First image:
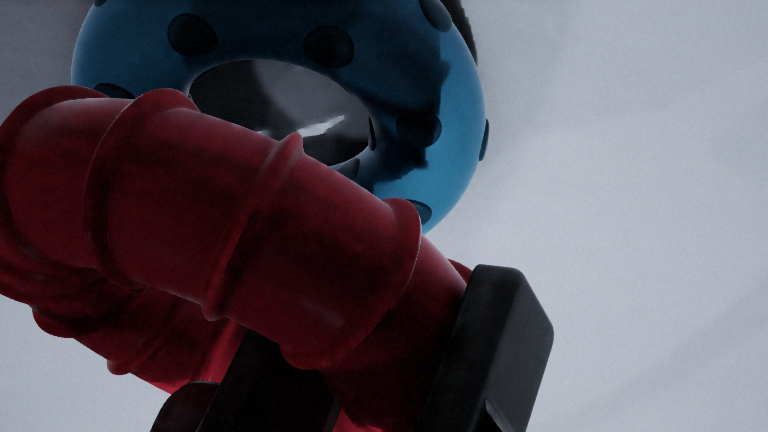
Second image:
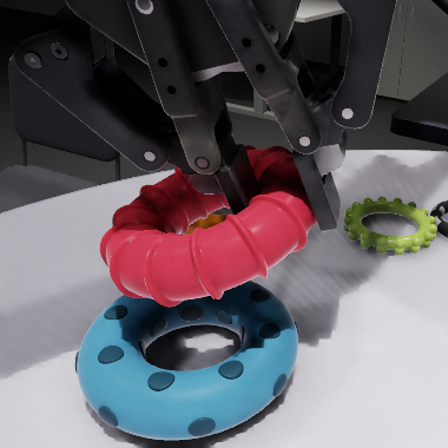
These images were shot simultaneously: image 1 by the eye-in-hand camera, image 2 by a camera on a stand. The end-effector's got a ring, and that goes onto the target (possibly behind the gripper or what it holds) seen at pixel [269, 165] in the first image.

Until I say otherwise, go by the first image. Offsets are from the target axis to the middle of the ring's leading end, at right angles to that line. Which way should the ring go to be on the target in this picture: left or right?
left
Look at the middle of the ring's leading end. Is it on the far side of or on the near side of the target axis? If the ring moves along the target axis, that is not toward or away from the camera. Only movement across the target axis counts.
Near side
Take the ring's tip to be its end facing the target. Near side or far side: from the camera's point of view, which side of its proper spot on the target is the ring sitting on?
Near side
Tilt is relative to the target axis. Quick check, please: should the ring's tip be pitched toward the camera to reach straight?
No
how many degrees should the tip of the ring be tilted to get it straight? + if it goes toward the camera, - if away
-15.8°
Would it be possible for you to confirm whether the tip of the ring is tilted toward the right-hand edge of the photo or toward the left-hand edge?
It is tilted toward the right-hand edge.
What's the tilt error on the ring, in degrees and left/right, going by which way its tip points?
12.9° right
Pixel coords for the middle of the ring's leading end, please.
[266, 233]
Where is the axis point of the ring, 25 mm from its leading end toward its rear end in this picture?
[203, 355]
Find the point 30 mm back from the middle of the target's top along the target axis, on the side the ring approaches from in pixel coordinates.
[244, 269]
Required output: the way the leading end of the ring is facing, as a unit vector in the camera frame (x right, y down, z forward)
[0.36, -0.82, 0.45]
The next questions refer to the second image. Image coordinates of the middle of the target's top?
[192, 320]
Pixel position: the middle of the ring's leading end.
[228, 242]
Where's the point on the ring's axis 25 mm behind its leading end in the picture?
[206, 196]
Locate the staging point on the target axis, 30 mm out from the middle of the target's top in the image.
[188, 266]
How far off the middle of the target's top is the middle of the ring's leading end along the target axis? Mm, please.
35.3 mm
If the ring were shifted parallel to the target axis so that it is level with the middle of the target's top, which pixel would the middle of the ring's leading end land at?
[230, 303]
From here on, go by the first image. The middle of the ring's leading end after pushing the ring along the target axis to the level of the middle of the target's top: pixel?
[295, 105]
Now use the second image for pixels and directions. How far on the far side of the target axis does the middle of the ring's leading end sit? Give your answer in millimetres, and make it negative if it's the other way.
9.4
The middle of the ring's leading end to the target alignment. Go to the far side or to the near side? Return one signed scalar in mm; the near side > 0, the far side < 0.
9.4
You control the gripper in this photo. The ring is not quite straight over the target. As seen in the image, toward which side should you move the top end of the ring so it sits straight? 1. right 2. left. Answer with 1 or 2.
1
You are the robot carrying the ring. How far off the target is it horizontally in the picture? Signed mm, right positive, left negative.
+17.4 mm
